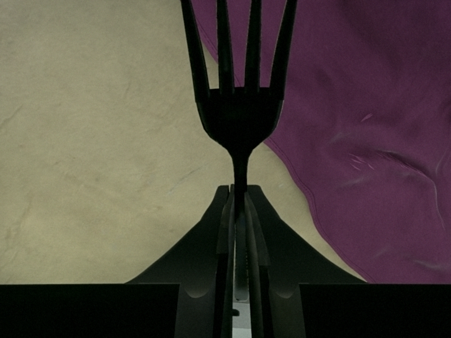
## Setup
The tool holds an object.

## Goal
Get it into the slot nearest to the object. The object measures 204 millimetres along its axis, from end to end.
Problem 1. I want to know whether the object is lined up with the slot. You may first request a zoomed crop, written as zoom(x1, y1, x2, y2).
zoom(200, 238, 300, 338)
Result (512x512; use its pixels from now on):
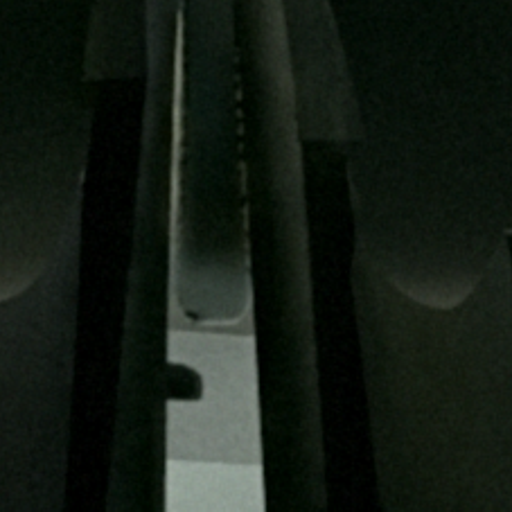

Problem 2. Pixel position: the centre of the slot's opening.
[156, 379]

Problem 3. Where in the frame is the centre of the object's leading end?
[213, 320]

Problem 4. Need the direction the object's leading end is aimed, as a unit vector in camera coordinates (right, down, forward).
[0.03, 0.56, 0.83]

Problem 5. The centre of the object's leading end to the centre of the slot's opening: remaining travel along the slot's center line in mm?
13.8 mm

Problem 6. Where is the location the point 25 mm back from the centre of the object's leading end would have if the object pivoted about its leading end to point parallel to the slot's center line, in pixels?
[283, 250]

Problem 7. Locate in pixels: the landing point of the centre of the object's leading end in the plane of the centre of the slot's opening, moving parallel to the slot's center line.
[179, 354]

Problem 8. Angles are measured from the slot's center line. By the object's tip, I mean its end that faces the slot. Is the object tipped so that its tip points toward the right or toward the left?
Its tip points toward the right.

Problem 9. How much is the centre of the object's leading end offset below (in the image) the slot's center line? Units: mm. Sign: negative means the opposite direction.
-3.2
